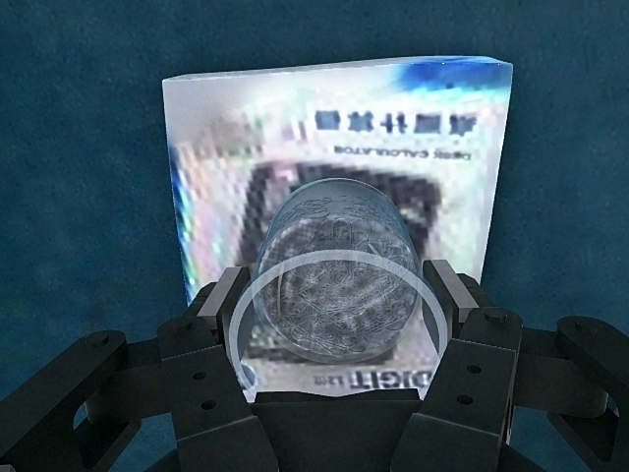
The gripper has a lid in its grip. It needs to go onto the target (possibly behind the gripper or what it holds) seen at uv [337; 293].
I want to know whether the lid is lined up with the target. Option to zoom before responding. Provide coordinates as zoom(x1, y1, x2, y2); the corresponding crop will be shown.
zoom(230, 172, 530, 472)
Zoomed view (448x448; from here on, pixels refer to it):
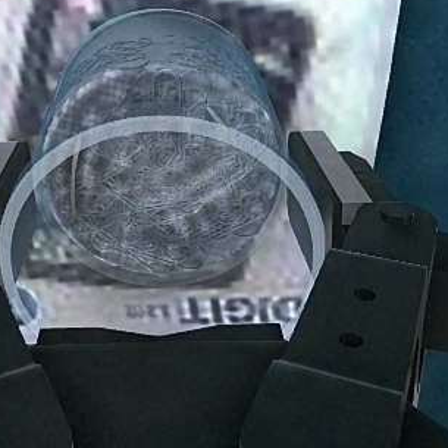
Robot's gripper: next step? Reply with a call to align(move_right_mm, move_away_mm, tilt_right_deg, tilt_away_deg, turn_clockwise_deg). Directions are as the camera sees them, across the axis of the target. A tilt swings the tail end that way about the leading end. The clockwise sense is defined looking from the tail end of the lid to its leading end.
align(0.2, 0.2, 0, -2, 0)
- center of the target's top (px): x=160, y=182
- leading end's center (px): x=160, y=242
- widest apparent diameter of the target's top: 262 px
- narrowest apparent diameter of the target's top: 228 px
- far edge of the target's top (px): x=161, y=289
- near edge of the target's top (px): x=159, y=58
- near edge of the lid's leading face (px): x=158, y=100
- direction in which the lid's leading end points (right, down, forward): [0.03, -0.41, 0.91]
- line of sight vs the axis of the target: 29°
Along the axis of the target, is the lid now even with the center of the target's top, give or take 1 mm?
no
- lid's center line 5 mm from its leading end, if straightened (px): x=160, y=257
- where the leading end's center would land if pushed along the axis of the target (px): x=159, y=181
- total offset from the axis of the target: 0.3 mm
